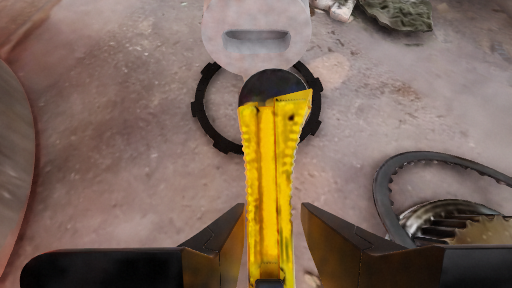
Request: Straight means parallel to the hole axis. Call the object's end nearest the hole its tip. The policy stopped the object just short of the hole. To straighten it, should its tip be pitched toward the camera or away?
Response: Its tip should be pitched away from the camera.
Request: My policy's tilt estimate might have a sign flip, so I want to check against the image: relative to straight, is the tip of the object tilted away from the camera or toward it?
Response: The tip is tilted toward the camera.
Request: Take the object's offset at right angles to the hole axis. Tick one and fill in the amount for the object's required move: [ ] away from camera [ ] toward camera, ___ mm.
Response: Toward camera, 2 mm
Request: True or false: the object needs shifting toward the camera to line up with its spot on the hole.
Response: True
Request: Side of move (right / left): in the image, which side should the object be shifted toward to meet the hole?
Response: Left
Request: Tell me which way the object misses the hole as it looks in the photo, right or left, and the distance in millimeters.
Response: Right, 10 millimeters
